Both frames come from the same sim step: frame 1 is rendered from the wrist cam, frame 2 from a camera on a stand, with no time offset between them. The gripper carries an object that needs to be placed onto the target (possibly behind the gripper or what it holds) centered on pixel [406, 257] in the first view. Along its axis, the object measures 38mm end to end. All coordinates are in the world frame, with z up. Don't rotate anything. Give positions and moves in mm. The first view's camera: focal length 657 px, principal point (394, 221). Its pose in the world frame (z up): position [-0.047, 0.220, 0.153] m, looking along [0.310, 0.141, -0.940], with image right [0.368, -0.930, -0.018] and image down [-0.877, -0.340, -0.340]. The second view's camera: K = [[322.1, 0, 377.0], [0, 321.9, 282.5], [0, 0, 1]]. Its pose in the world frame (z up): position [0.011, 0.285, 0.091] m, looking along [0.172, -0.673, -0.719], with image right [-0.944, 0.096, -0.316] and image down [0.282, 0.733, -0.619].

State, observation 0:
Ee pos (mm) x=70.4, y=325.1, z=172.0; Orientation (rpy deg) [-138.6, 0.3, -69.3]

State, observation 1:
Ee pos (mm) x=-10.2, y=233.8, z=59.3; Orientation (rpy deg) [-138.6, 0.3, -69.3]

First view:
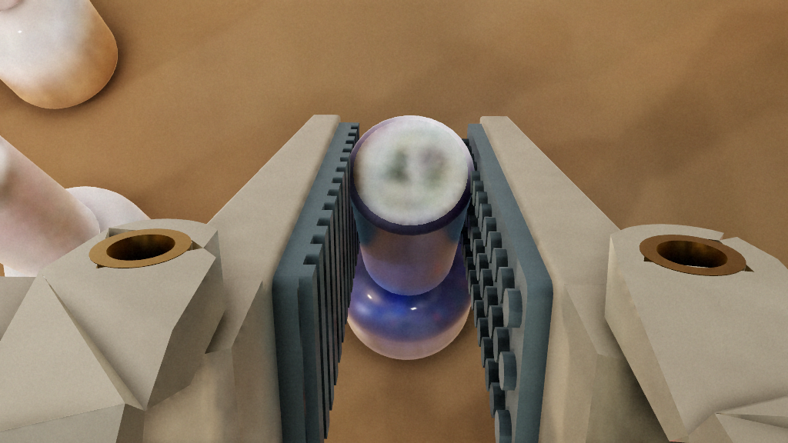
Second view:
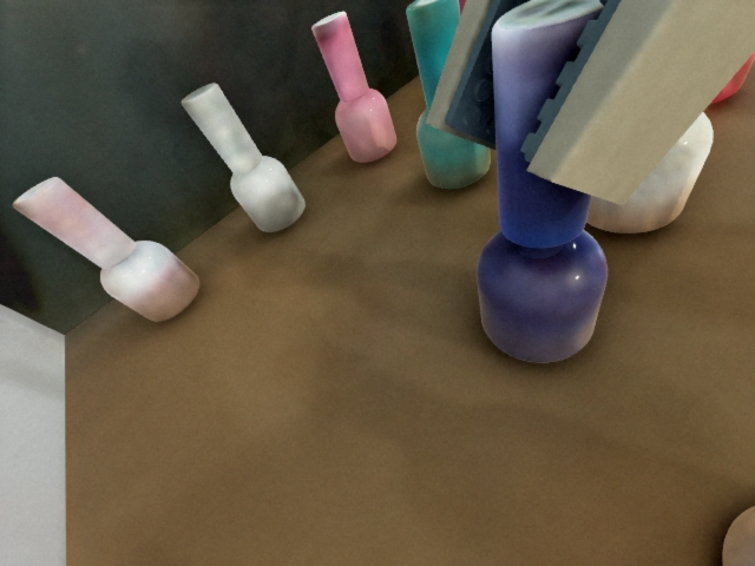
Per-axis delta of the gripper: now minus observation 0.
x=-80.6, y=-91.3, z=-112.7
